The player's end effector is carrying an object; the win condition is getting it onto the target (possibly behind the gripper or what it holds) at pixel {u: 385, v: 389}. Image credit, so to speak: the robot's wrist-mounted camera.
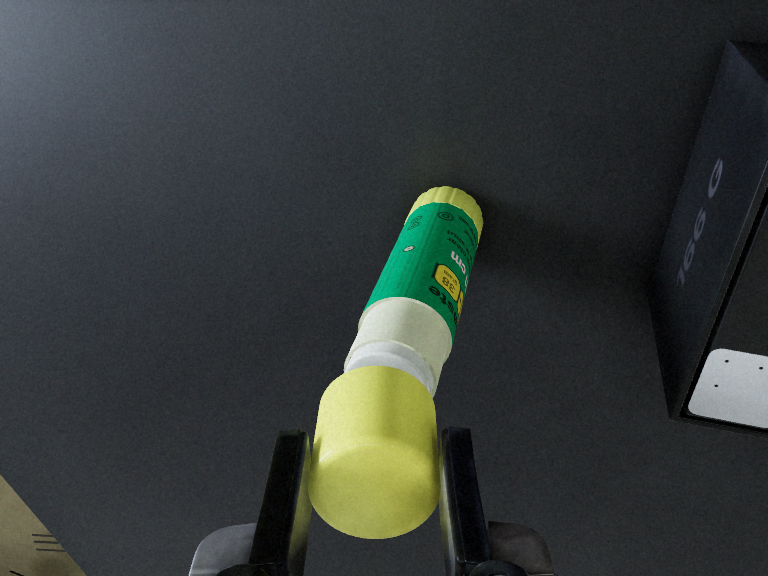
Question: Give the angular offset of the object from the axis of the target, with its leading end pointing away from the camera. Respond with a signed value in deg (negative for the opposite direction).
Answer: 8

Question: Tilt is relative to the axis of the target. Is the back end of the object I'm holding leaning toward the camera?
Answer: Yes.

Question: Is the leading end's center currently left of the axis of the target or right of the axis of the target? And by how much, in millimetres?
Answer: 0 mm
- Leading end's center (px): (377, 413)
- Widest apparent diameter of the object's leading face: 116 px
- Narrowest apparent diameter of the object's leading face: 93 px
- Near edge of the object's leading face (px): (392, 366)
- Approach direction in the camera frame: [0.23, -0.51, 0.83]
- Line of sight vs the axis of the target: 42°
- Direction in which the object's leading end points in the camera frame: [0.02, -0.46, 0.89]
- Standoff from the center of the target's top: 10 mm
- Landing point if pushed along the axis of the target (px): (385, 389)
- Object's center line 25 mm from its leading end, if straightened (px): (351, 485)
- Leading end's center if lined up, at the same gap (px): (376, 413)
